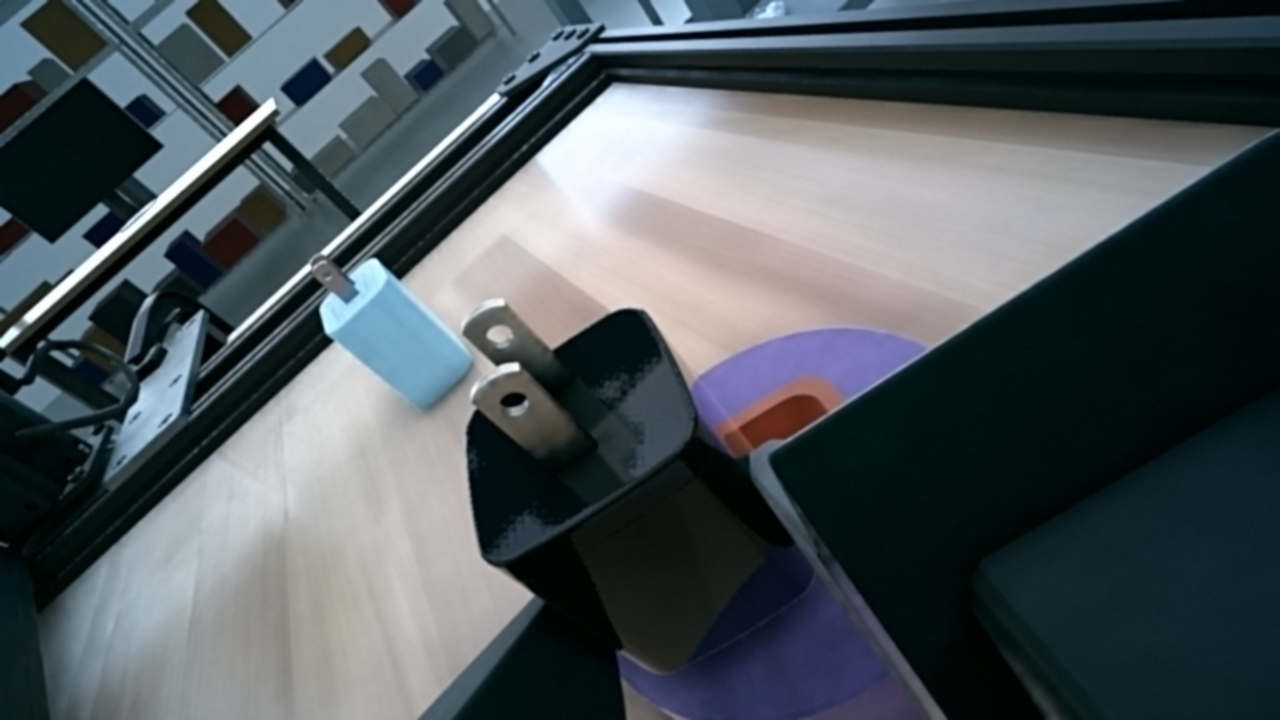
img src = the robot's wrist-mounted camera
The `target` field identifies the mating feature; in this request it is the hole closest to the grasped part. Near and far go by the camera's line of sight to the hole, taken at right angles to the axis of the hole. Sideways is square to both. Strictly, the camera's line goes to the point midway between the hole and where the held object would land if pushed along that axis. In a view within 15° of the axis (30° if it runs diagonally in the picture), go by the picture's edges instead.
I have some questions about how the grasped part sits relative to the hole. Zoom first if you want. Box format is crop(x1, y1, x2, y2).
crop(330, 80, 970, 720)
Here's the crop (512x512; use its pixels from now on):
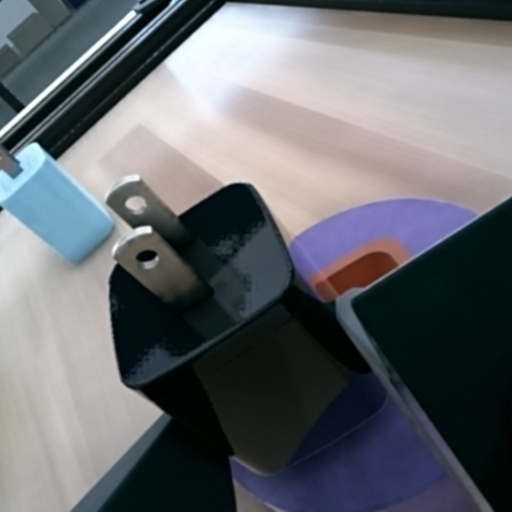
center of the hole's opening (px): (345, 329)
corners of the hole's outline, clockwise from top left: (262, 319), (384, 240), (453, 342), (299, 434)
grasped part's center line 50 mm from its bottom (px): (141, 228)
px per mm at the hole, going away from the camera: 3.5
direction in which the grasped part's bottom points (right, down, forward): [0.50, 0.59, 0.63]
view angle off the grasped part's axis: 37°
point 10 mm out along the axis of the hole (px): (323, 303)
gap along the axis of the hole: 7.9 mm
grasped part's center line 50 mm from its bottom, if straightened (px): (129, 215)
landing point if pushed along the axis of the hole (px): (318, 398)
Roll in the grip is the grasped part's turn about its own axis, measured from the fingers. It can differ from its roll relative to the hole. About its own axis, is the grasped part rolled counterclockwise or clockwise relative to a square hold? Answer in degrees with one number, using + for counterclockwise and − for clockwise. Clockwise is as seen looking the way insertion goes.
0
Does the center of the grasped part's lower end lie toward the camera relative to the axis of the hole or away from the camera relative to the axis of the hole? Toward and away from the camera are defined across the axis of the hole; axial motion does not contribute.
toward
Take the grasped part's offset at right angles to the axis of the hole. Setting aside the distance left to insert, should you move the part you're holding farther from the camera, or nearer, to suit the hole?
Farther
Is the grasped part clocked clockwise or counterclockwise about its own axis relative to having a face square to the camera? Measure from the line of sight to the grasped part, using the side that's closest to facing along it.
clockwise
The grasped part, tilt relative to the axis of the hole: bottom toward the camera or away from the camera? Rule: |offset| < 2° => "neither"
away
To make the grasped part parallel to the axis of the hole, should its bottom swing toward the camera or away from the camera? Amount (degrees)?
toward, 6°
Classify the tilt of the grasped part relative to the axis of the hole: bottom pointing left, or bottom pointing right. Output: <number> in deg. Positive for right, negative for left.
0
